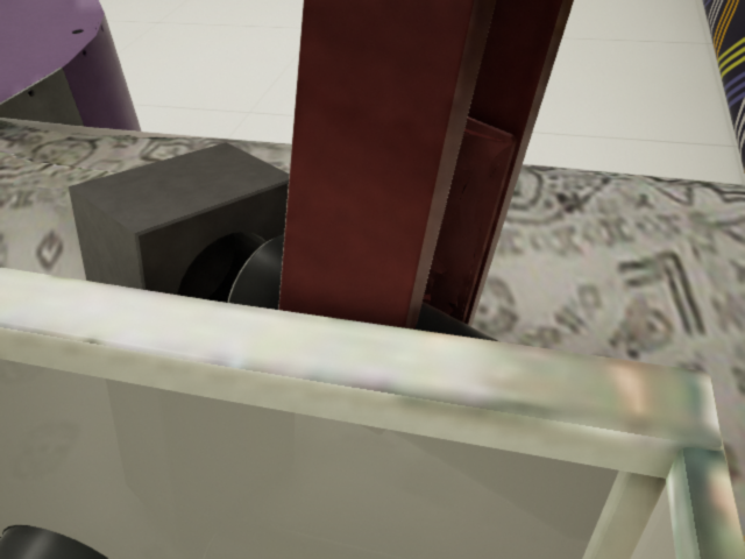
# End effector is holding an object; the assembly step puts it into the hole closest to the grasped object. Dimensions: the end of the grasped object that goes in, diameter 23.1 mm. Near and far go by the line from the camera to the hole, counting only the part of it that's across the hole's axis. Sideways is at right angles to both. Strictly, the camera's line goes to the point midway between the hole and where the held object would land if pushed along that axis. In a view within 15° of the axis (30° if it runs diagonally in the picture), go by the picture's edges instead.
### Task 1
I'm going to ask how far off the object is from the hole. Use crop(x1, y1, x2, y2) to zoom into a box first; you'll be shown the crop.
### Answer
crop(90, 90, 400, 400)
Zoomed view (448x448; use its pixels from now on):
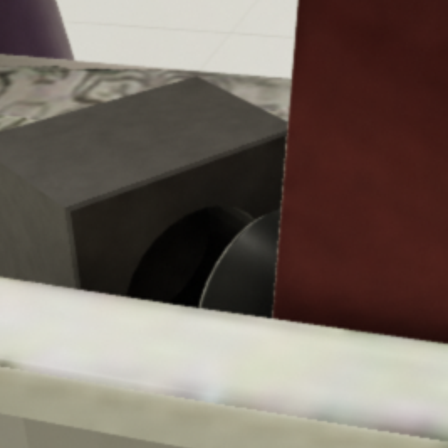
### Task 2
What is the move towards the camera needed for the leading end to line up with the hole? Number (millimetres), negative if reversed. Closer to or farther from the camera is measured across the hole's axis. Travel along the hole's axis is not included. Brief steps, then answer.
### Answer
Leading end at [246, 281], hole at [200, 286]
Gap along the axis ≈ 9.4 mm
Pushed straight in, it lands at [203, 253]
Its miss has a component of 16.6 px towards the camera
Scale that way ≈ 4.94 px/mm
Offset = 16.6 / 4.94 = 3.4 mm
Answer: -3.4
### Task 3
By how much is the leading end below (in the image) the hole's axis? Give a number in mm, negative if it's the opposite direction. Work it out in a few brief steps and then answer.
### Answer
Leading end at [246, 281], hole at [200, 286]
Gap along the axis ≈ 9.4 mm
Pushed straight in, it lands at [203, 253]
Its miss has a component of 29.6 px up in the image
Scale that way ≈ 7.13 px/mm
Offset = 29.6 / 7.13 = 4.2 mm
Answer: -4.2
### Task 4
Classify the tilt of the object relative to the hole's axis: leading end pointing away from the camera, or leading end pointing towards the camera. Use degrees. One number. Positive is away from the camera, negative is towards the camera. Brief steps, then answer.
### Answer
If it were straight, the object would be seen about 49° from end-on
It's seen about 64° from end-on
Its back end leans 64 - 49 = 15° away from the camera, so its leading end points towards the camera
Answer: -15
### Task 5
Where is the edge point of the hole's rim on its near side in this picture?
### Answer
[145, 251]
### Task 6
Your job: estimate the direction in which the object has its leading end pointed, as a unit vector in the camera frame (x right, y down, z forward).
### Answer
[-0.84, -0.44, 0.31]
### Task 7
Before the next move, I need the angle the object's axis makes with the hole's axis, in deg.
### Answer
15
